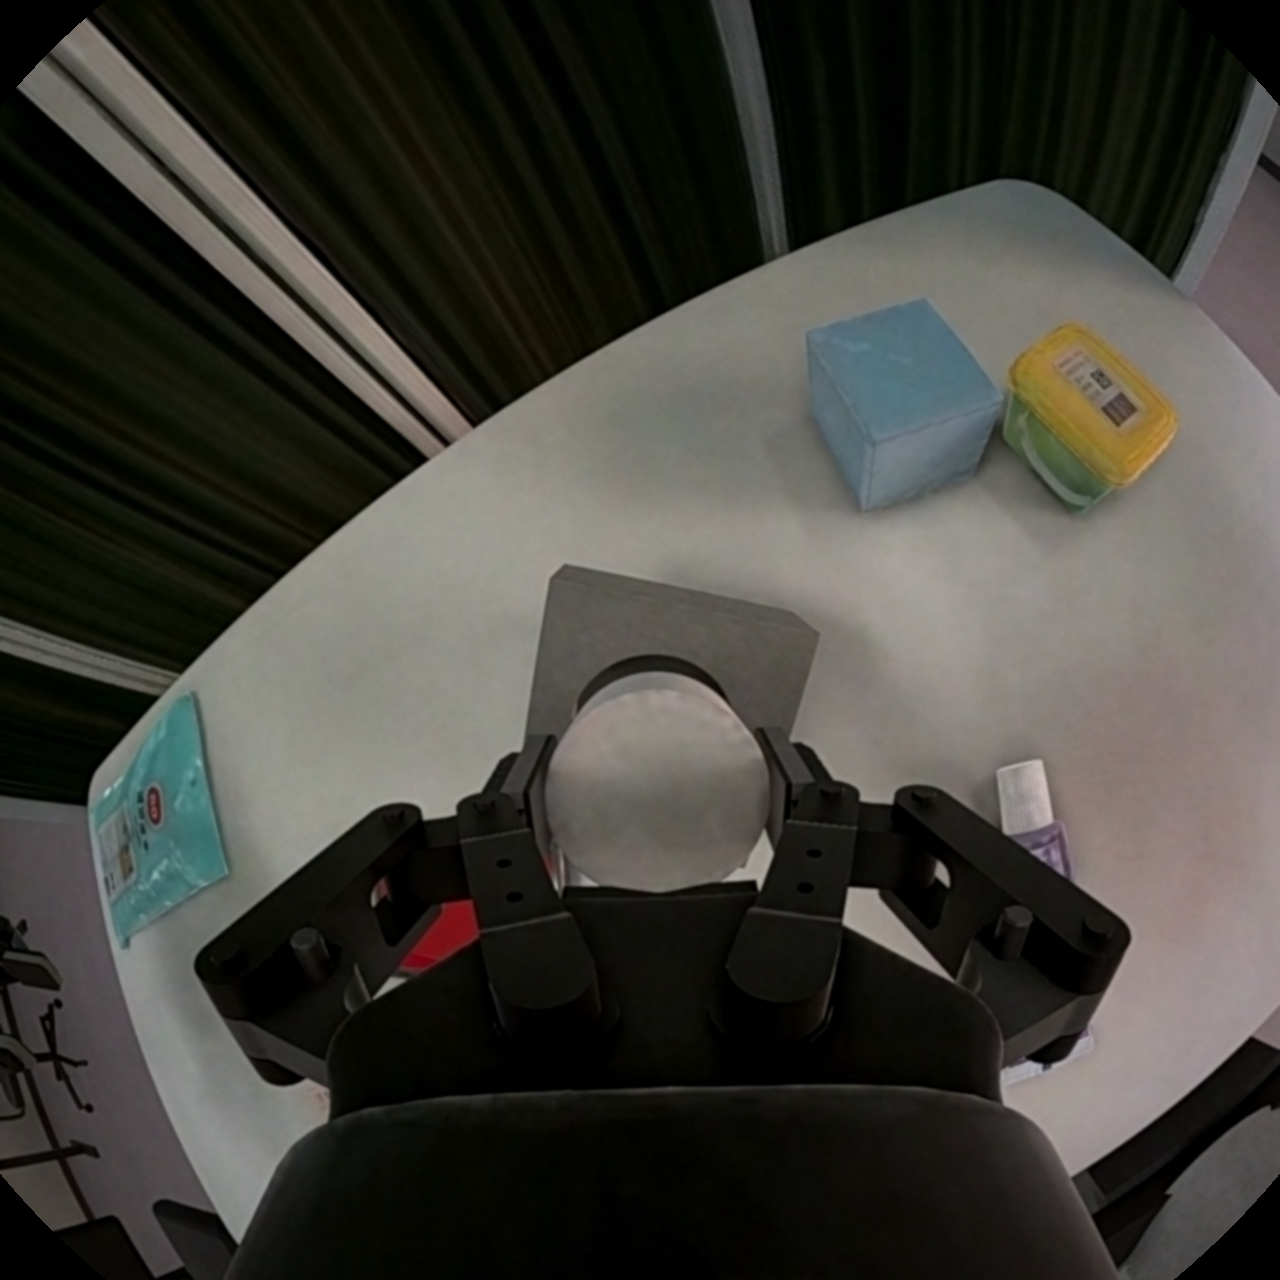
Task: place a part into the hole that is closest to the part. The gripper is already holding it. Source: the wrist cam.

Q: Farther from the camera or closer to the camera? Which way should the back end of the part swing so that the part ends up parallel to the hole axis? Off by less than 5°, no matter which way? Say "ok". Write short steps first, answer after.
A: If it were straight, the part would be seen about 27° from end-on
It's seen about 15° from end-on
Its back end leans 27 - 15 = 12° closer to the camera, so its leading end points farther from the camera
Final answer: Farther
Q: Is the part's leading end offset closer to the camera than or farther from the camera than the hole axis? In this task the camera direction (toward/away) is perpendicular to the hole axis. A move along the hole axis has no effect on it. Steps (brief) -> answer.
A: Leading end at [655, 761], hole at [652, 733]
Gap along the axis ≈ 34.3 mm
Pushed straight in, it lands at [653, 717]
Its miss has a component of 15.6 px closer to the camera
Scale that way ≈ 2.59 px/mm
Offset = 15.6 / 2.59 = 6.0 mm
Final answer: Closer
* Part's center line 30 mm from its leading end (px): [657, 793]
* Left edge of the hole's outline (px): [570, 737]
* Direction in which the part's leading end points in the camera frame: [0.01, -0.06, 1.00]
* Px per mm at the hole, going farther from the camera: 2.6
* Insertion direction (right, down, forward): [0.00, -0.25, 0.97]
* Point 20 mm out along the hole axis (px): [654, 758]
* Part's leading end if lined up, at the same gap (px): [655, 779]
